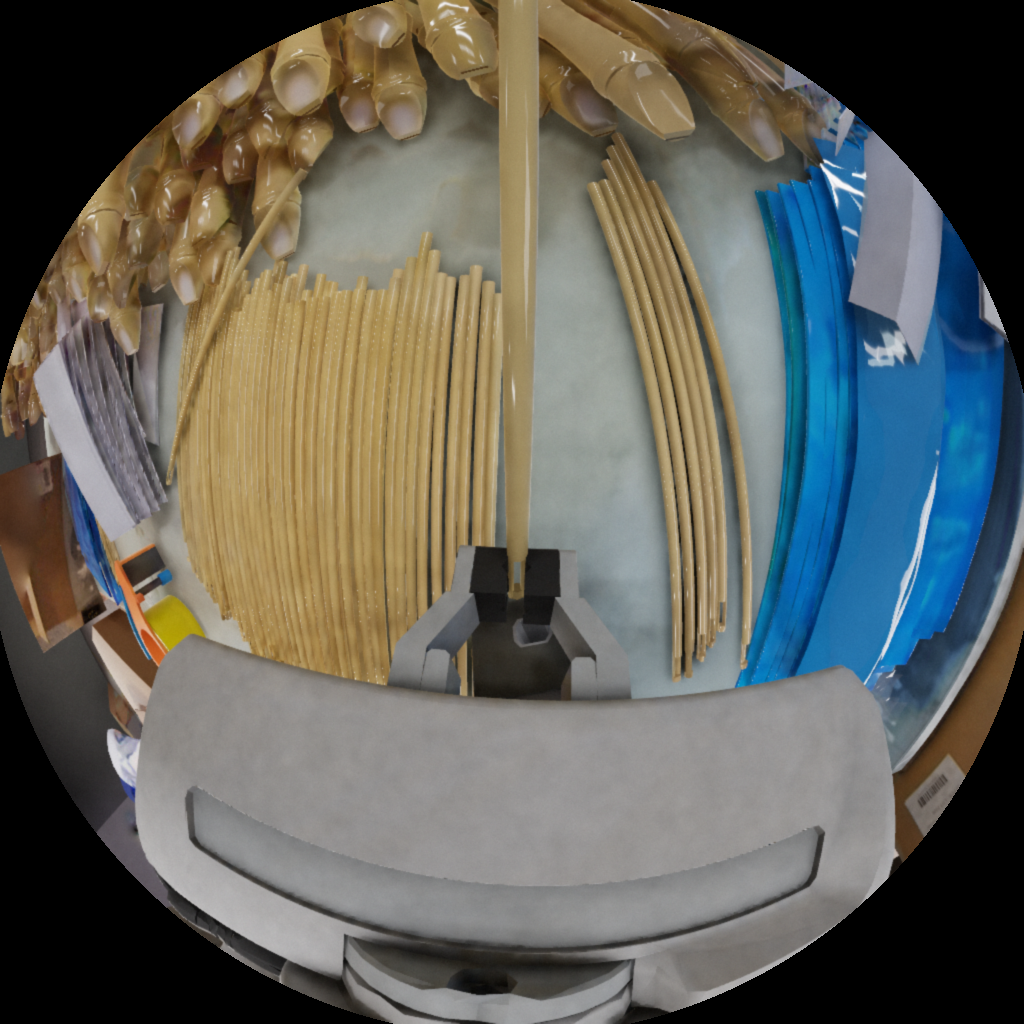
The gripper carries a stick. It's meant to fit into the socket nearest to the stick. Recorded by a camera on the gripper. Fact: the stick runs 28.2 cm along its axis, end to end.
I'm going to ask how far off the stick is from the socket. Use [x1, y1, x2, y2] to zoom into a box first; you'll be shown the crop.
[430, 480, 600, 650]
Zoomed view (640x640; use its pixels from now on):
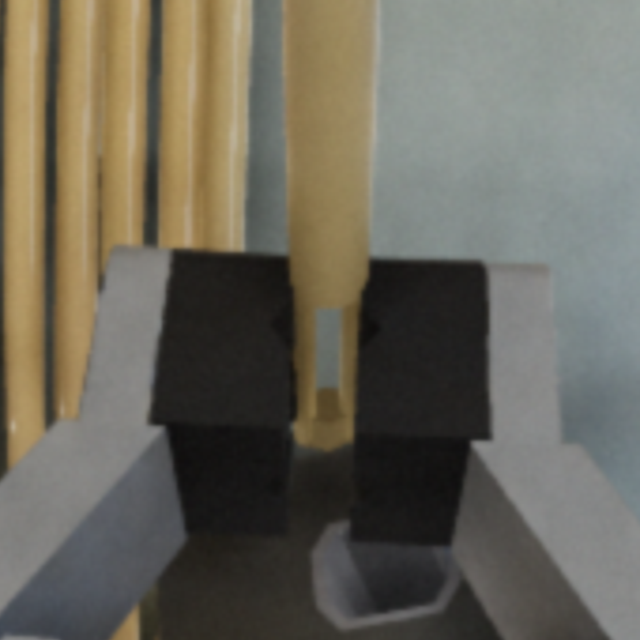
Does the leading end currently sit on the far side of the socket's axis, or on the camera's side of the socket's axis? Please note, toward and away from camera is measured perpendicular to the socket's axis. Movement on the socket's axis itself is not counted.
far side
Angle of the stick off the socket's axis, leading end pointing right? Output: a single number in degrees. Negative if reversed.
-13
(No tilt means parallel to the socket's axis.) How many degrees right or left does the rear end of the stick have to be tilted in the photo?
13° left.
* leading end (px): [326, 432]
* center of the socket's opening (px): [384, 566]
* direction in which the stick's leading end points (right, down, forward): [0.00, 0.71, 0.71]
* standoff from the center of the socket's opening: 15.4 mm
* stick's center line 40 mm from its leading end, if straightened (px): [191, 122]
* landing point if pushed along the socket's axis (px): [362, 512]
